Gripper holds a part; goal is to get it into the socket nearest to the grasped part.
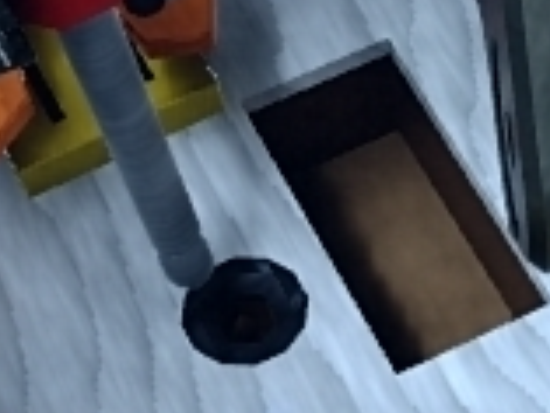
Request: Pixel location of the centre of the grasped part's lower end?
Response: (195, 281)
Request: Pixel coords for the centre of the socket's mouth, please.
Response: (245, 310)
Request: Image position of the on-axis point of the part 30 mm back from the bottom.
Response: (104, 65)
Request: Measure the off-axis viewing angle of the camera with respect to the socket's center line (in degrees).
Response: 32°
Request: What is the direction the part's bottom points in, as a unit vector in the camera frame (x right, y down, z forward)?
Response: [0.06, 0.36, 0.93]
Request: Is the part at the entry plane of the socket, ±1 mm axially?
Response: Yes
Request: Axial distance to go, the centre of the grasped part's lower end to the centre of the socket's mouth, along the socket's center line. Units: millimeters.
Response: 1 mm
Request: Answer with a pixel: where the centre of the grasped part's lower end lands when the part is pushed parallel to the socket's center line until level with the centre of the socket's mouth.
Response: (197, 286)
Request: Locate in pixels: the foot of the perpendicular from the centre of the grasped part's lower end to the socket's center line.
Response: (243, 305)
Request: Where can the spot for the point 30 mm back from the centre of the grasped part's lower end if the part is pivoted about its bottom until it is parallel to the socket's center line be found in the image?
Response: (119, 34)
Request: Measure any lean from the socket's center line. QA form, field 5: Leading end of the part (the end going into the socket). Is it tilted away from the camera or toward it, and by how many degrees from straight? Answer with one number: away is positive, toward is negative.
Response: 4°
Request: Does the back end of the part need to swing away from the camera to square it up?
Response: Yes
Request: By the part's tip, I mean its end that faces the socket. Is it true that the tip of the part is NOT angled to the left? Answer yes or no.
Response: yes
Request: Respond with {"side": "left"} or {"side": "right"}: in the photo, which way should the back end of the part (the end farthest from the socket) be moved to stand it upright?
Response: {"side": "right"}
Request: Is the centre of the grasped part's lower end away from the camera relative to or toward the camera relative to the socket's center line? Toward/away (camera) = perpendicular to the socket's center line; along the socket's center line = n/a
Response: Away
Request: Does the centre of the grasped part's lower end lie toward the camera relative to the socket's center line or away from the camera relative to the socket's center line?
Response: Away
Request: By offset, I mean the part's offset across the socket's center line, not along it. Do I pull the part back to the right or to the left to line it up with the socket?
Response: right
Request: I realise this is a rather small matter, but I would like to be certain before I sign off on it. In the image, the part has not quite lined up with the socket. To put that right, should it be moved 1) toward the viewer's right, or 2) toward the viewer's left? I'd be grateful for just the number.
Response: 1
